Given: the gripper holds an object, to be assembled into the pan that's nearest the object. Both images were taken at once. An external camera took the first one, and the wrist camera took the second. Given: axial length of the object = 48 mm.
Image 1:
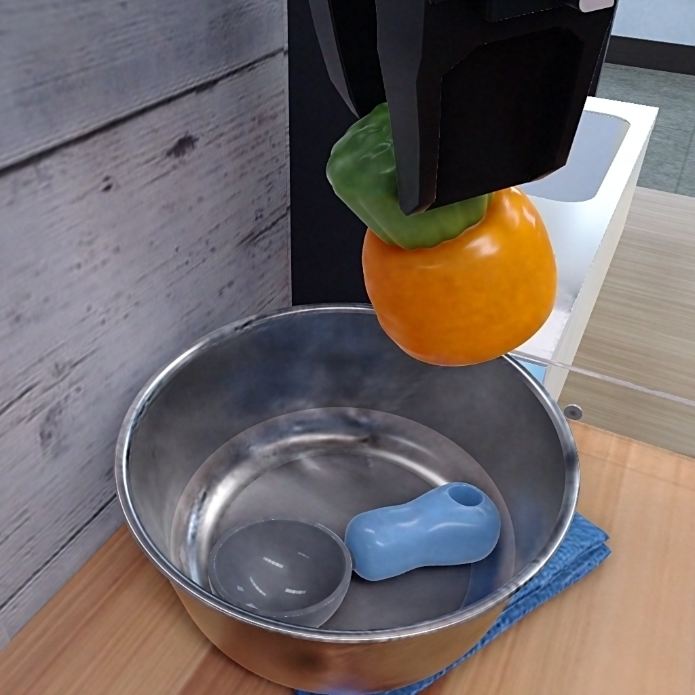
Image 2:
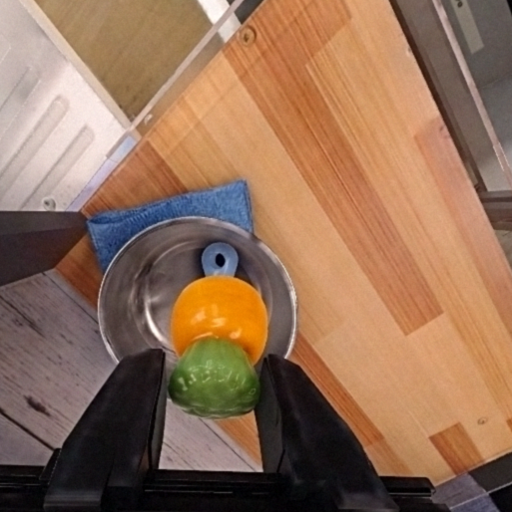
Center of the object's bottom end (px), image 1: (471, 308)
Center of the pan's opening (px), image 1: (349, 430)
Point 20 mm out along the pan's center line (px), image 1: (352, 368)
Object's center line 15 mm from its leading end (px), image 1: (454, 258)
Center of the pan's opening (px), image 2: (199, 325)
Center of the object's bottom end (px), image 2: (220, 308)
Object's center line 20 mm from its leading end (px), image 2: (218, 342)
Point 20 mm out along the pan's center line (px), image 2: (196, 338)
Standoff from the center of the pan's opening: 39.4 mm
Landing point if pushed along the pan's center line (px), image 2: (220, 287)
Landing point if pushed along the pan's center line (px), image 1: (450, 439)
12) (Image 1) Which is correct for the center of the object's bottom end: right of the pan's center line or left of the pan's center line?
Right
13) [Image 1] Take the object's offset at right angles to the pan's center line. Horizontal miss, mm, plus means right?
25.5 mm
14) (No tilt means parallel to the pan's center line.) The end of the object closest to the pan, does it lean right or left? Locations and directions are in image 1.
It leans right.
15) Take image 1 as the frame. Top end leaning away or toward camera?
toward
